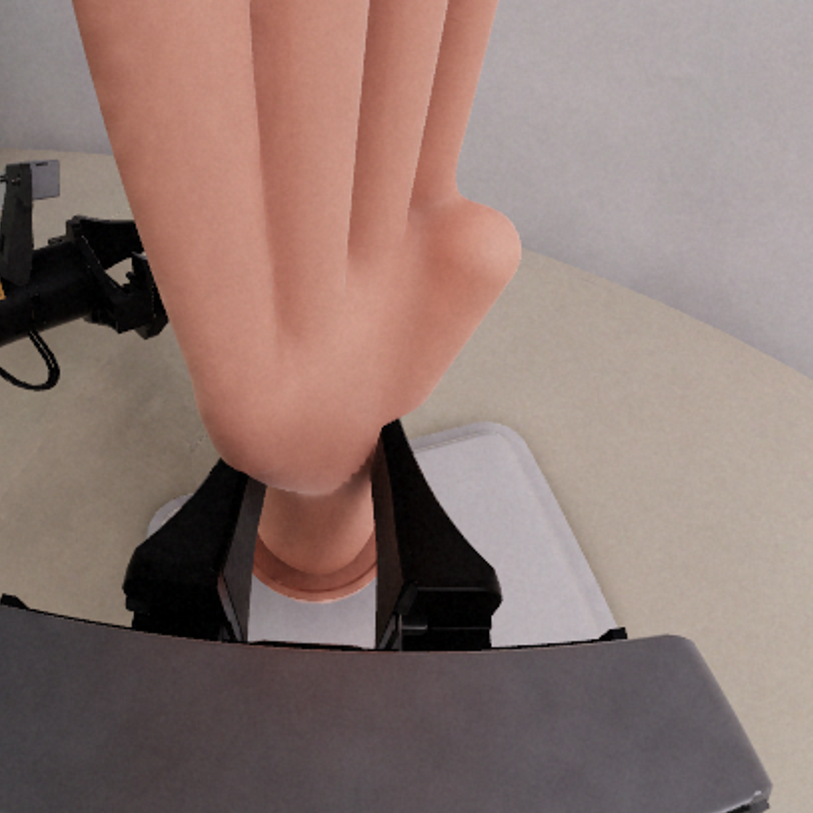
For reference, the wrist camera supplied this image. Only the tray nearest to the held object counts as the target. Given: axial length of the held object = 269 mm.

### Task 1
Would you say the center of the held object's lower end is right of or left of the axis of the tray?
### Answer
Left
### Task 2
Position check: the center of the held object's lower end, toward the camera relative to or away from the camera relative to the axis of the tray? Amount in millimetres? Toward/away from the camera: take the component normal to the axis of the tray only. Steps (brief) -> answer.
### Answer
Lower end at (316, 526), tray at (361, 584)
Gap along the axis ≈ 36.7 mm
Pushed straight on, it lands at (327, 558)
Its miss has a component of 34.7 px away from the camera
Scale that way ≈ 1.67 px/mm
Offset = 34.7 / 1.67 = 20.8 mm
=> Away, 20.8 mm
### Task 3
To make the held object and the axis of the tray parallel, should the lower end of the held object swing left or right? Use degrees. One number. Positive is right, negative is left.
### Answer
+4
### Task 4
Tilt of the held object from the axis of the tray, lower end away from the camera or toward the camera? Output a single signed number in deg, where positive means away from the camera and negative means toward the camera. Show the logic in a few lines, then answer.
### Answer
Lower end at (316, 526)
50 mm back along its center line: (314, 498)
If it were straight, that would be at (297, 468)
The difference has a component of 30.2 px toward the camera
At about 2.04 px/mm, that's 30.2 / 2.04 = 14.8 mm
Its top leans asin(14.8 / 50) = 17° that way, so its lower end points away from the camera
=> +17
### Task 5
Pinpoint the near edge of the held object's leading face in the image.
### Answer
(335, 601)
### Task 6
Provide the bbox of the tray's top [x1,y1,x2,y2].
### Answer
[164, 427, 604, 762]
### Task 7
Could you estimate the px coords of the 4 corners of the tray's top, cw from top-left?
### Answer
(164, 511), (497, 427), (604, 651), (182, 762)
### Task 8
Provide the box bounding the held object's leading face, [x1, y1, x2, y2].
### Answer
[239, 454, 393, 604]
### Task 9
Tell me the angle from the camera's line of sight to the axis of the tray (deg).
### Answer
22 degrees
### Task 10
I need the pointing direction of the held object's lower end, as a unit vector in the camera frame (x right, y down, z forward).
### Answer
[-0.03, 0.41, 0.91]
